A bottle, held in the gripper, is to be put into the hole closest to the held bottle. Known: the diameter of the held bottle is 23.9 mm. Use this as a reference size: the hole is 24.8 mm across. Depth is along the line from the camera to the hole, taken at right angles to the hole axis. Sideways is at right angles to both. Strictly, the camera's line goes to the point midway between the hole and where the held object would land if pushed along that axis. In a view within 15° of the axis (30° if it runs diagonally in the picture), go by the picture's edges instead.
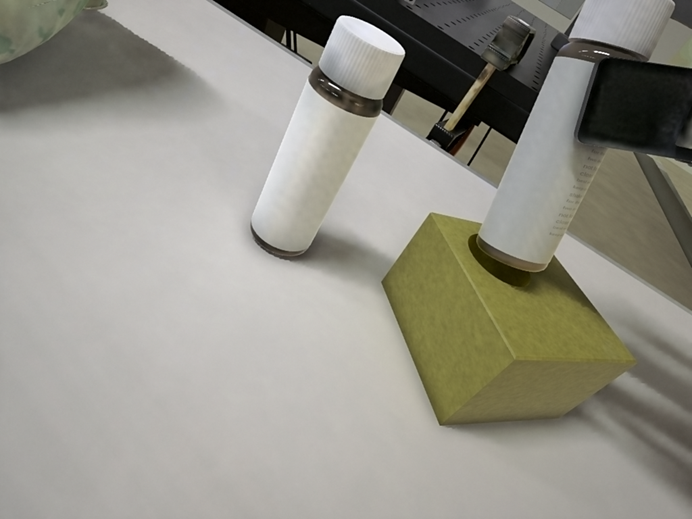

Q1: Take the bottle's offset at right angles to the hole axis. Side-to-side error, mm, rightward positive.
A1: 2 mm

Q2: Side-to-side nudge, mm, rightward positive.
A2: -2 mm

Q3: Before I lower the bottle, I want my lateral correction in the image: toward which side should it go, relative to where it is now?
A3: The left.

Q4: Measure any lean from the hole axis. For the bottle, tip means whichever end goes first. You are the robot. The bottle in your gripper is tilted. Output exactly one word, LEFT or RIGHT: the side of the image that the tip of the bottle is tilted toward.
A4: RIGHT

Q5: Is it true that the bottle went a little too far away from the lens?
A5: No

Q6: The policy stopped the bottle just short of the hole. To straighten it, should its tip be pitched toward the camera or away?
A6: Its tip should be pitched away from the camera.

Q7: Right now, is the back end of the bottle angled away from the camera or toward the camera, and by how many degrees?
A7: Away from the camera, 8 degrees
